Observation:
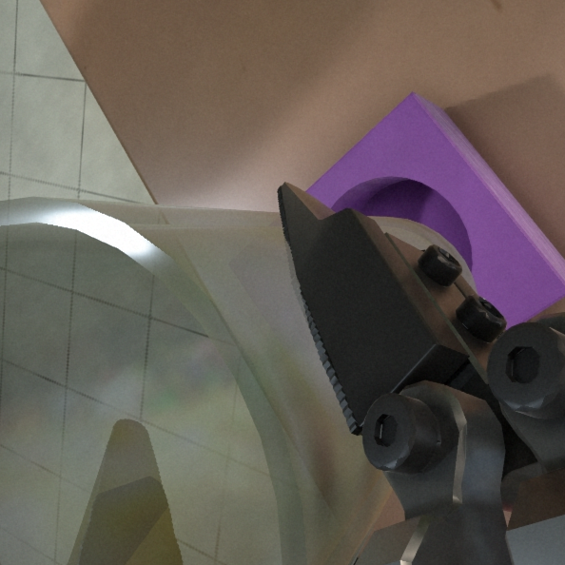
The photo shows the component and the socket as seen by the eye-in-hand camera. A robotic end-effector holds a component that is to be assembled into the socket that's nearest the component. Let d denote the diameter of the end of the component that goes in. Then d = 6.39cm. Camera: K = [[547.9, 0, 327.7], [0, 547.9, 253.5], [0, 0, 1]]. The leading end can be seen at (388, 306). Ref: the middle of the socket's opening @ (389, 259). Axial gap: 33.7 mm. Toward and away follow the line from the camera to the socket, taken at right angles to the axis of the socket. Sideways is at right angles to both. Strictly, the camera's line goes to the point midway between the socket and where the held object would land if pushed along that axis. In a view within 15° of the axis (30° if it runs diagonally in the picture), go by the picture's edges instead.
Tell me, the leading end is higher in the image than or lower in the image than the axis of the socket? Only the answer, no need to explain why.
lower
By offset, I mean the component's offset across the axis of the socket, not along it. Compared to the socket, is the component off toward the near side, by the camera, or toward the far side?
Toward the near side, 5 mm.
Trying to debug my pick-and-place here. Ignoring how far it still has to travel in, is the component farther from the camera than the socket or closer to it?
Closer
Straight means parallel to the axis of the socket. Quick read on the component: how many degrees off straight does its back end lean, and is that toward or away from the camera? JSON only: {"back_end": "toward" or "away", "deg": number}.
{"back_end": "toward", "deg": 2}
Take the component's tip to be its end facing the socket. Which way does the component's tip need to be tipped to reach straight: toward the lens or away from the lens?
Toward the lens, by 2°.
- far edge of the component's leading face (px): (314, 335)
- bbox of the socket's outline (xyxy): [316, 176, 472, 339]
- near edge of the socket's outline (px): (465, 226)
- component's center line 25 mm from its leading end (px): (362, 320)
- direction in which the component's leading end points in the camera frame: [0.41, -0.08, 0.91]
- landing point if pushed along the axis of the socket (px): (416, 291)
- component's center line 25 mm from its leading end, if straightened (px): (360, 321)
